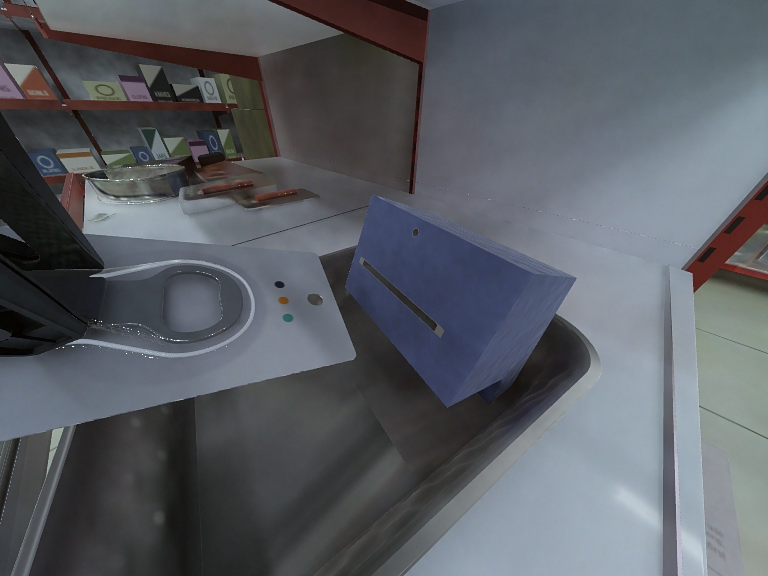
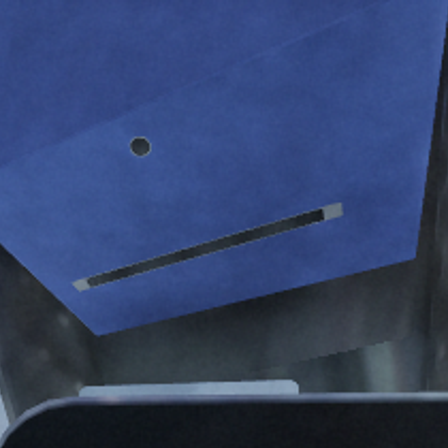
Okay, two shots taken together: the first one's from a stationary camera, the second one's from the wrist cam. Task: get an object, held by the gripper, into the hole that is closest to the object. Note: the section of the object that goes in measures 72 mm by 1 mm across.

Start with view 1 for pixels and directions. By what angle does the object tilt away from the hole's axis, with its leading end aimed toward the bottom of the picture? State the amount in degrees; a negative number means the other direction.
-0.4
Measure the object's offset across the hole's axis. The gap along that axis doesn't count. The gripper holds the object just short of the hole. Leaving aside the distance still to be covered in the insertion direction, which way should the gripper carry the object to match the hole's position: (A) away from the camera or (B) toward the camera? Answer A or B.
B
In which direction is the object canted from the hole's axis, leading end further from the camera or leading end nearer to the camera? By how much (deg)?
nearer, 0.1°
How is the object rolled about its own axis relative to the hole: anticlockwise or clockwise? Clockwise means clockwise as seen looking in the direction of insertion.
clockwise
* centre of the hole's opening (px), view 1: (393, 289)
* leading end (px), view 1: (334, 298)
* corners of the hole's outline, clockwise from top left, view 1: (364, 259), (437, 324), (434, 331), (362, 264)
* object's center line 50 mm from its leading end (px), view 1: (225, 303)
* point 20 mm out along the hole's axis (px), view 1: (366, 289)
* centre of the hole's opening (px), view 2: (194, 252)
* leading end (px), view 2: (187, 383)
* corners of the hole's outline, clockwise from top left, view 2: (83, 279), (322, 207), (324, 219), (91, 287)
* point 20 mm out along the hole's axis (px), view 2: (194, 319)
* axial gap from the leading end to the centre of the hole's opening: 3.45 cm
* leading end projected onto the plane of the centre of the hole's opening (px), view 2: (187, 276)
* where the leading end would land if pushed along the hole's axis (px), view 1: (383, 297)
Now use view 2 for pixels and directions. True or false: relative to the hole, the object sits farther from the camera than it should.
True
